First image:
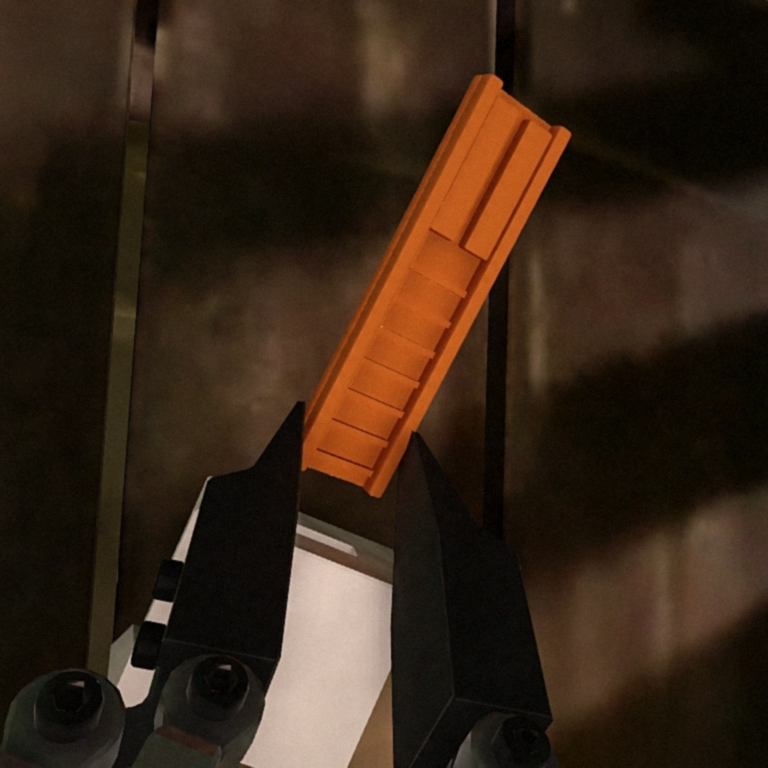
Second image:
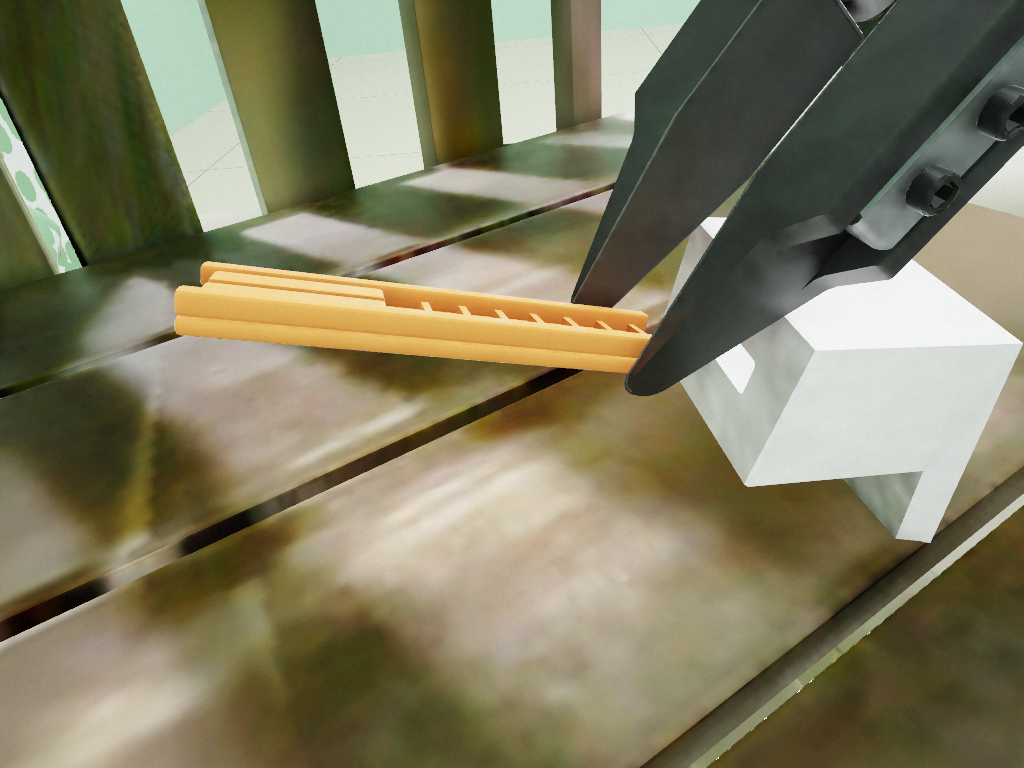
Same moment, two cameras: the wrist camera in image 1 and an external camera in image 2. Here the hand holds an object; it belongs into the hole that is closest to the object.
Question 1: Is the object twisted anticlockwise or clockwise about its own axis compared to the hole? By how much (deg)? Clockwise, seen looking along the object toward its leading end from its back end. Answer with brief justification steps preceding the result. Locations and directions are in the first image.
Across its leading end, its midline runs from (285, 461) to (374, 493)
Matched to the hole, that would run from (283, 455) to (379, 499)
So it's rolled about 19° anticlockwise
=> 19° anticlockwise
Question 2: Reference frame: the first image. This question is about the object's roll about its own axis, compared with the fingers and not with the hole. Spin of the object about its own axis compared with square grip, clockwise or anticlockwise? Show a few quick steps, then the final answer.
Across its leading end, its midline runs from (285, 461) to (374, 493)
Square in the fingers, that would run from (283, 455) to (378, 499)
So it's rolled about 17° anticlockwise
=> anticlockwise
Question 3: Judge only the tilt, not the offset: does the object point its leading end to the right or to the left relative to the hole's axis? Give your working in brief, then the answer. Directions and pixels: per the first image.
Leading end at (331, 477)
50 mm back along its center line: (463, 222)
If it were straight, that would be at (445, 220)
The difference has a component of 16.8 px to the right
At about 5.75 px/mm, that's 16.8 / 5.75 = 2.9 mm
Its back end leans asin(2.9 / 50) = 3° that way, so its leading end points to the left
=> left
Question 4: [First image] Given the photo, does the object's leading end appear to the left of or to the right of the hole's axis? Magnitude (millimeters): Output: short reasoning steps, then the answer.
Leading end at (331, 477), hole at (305, 531)
Gap along the axis ≈ 10.7 mm
Pushed straight in, it lands at (307, 532)
Its miss has a component of 2.0 px to the right
Scale that way ≈ 5.63 px/mm
Offset = 2.0 / 5.63 = 0.4 mm
=> 0.4 mm right
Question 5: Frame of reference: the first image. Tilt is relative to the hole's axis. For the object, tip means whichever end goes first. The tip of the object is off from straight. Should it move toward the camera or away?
toward
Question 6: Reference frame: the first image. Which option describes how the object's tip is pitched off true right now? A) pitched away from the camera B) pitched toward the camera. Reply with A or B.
A
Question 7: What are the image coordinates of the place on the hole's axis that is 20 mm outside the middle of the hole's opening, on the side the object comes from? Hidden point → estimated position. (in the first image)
(351, 428)
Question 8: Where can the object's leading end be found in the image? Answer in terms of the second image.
(663, 342)
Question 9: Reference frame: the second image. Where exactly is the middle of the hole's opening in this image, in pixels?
(721, 343)
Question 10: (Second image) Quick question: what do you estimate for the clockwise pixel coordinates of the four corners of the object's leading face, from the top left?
(643, 310), (696, 342), (686, 379), (635, 342)
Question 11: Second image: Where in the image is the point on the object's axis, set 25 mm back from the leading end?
(520, 328)
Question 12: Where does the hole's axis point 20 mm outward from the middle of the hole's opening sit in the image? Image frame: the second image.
(611, 346)
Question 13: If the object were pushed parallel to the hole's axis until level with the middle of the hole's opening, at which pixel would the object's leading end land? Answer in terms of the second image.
(720, 341)
